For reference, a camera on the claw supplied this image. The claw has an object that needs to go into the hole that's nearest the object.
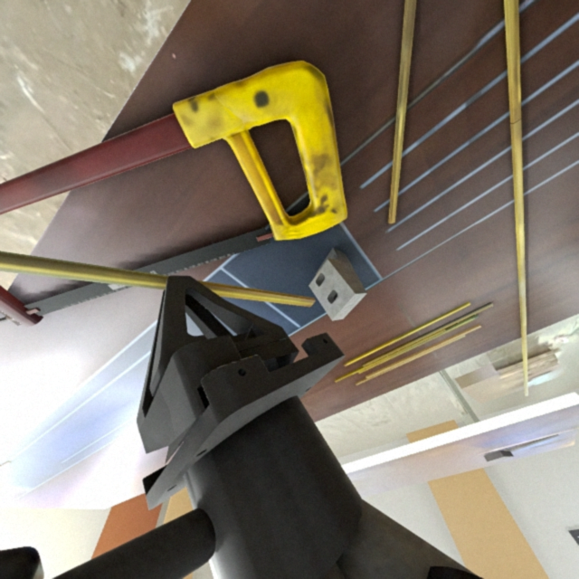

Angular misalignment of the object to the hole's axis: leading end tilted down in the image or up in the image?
down
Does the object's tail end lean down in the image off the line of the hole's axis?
no
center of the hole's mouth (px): (332, 296)
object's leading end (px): (312, 302)
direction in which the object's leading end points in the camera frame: [0.79, 0.13, 0.61]
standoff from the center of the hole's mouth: 33.2 mm
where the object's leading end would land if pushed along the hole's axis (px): (334, 300)
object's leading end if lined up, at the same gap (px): (310, 298)
